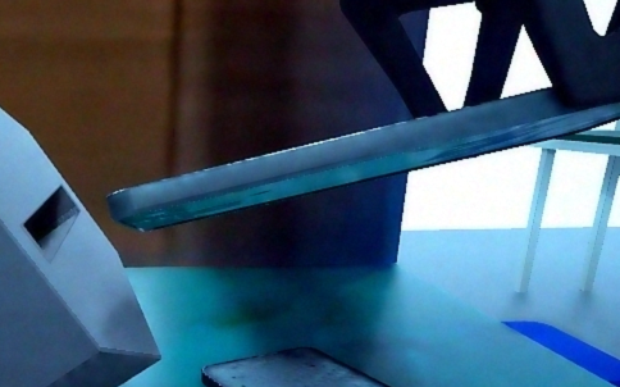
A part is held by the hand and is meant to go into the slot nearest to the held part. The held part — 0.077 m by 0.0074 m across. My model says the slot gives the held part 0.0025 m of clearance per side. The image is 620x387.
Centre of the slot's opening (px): (56,216)
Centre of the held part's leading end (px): (124,217)
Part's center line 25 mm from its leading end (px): (197,200)
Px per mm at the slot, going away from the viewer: 0.6
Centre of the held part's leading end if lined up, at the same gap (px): (101,183)
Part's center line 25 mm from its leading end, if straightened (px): (186,173)
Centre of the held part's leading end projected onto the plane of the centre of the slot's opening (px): (78,249)

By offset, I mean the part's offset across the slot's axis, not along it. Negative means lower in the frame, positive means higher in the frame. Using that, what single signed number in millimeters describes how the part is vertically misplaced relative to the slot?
-13.4 mm

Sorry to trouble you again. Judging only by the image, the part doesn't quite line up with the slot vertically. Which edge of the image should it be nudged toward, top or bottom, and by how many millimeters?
Top, 13.4 mm

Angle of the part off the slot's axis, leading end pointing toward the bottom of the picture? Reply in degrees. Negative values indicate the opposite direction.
-22

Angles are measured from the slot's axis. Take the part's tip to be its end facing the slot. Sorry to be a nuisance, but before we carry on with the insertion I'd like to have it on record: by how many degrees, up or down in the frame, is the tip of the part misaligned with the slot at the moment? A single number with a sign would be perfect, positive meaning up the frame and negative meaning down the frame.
+22°

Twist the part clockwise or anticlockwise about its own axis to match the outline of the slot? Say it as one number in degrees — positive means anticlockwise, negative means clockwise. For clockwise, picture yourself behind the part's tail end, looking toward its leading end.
16
